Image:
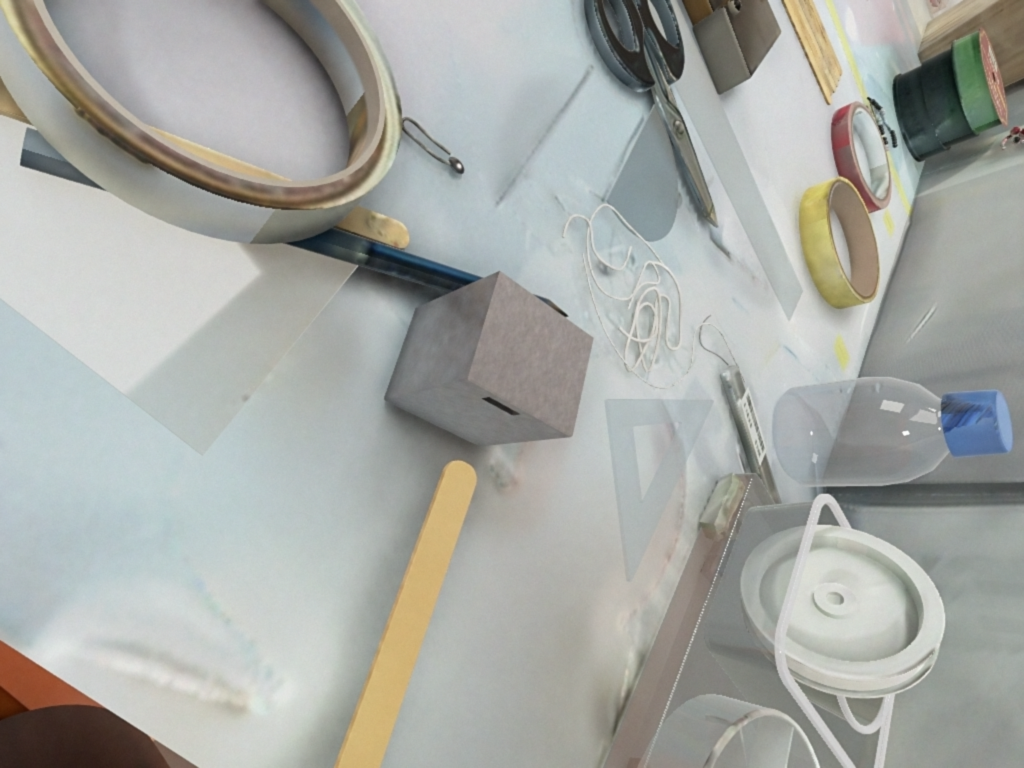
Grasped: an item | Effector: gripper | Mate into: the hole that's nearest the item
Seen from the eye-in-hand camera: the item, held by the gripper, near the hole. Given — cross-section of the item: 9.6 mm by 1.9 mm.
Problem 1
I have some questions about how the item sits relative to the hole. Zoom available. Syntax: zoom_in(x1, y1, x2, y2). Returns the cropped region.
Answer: zoom_in(350, 300, 670, 620)
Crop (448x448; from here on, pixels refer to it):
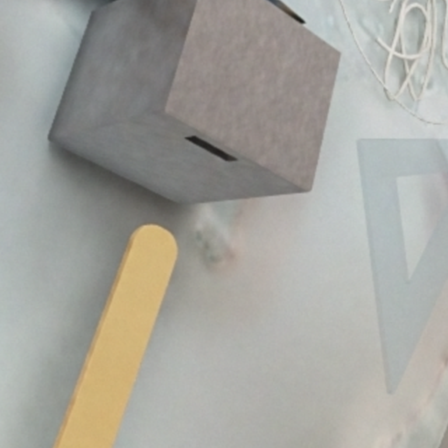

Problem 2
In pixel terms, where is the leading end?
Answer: (160, 228)

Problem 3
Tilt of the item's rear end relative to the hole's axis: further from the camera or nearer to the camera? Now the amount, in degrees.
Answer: 2° nearer

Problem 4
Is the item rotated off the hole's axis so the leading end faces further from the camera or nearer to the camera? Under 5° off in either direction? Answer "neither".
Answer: neither

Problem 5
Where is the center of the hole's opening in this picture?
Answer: (211, 149)

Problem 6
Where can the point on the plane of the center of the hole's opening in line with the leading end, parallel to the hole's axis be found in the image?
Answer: (181, 153)

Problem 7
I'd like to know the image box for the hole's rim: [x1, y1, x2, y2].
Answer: [183, 135, 239, 161]

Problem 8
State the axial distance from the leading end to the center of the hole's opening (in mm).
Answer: 15.0

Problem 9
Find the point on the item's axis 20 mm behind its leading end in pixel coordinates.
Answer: (123, 334)

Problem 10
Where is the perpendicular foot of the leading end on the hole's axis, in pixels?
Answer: (190, 227)

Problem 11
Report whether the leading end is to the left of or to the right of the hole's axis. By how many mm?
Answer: 5.1 mm left

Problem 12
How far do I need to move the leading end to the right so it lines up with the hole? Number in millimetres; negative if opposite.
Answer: +5.1

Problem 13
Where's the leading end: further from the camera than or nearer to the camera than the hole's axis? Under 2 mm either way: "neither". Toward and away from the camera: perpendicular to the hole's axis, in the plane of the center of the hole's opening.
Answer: further

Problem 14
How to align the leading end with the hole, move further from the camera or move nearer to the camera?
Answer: nearer

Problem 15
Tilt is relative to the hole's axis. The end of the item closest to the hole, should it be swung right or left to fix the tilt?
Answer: It should be swung left.

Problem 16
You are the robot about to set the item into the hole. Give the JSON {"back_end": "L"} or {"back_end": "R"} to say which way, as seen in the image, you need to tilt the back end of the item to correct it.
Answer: {"back_end": "R"}
